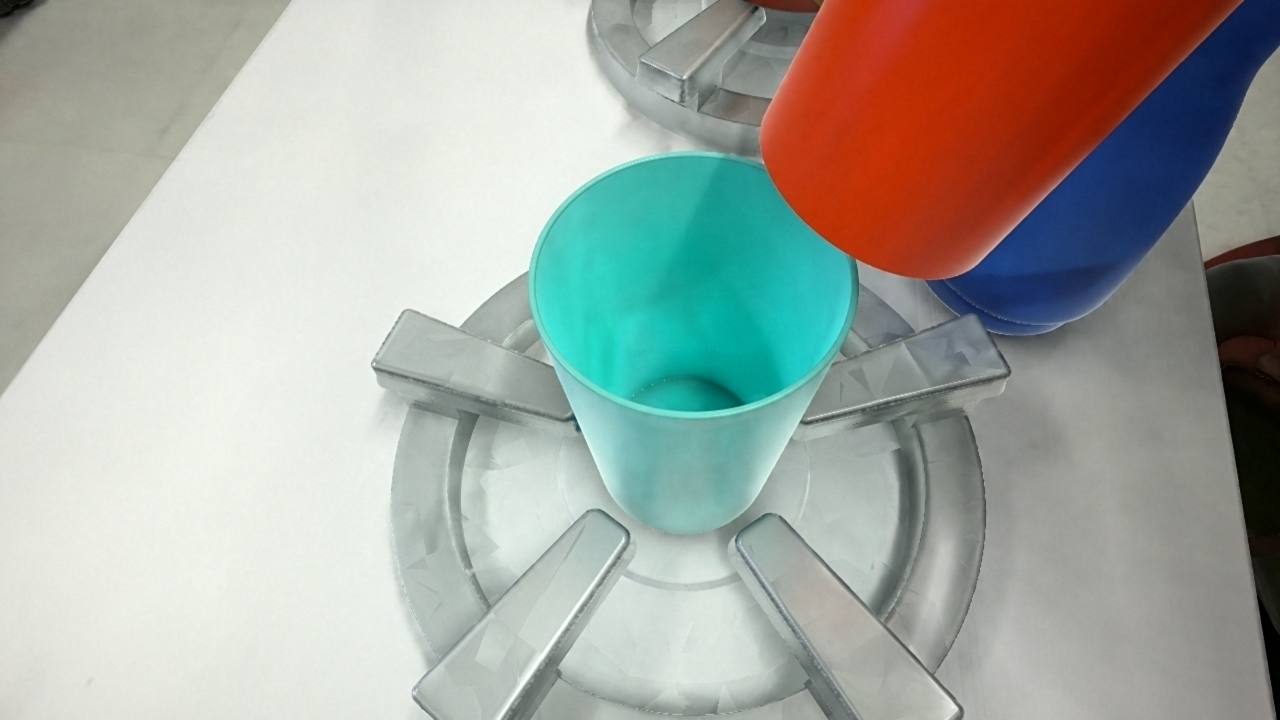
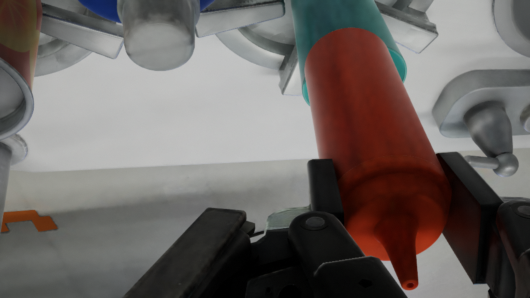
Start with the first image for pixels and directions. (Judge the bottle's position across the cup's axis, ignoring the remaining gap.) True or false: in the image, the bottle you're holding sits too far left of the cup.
False
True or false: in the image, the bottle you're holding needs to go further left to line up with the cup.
True
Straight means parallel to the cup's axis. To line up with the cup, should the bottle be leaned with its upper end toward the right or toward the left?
Its upper end should be leaned toward the left.
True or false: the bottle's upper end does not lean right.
false
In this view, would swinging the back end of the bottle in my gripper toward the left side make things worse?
No
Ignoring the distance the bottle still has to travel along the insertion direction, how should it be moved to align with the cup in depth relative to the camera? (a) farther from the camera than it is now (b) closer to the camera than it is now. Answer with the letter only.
b
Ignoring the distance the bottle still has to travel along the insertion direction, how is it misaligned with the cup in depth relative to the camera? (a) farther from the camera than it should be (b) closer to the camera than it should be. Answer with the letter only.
a
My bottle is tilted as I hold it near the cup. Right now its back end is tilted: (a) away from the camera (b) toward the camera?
a
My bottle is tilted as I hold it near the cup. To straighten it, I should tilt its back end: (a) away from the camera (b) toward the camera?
b
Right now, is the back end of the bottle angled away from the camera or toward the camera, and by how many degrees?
Away from the camera, 8.1 degrees
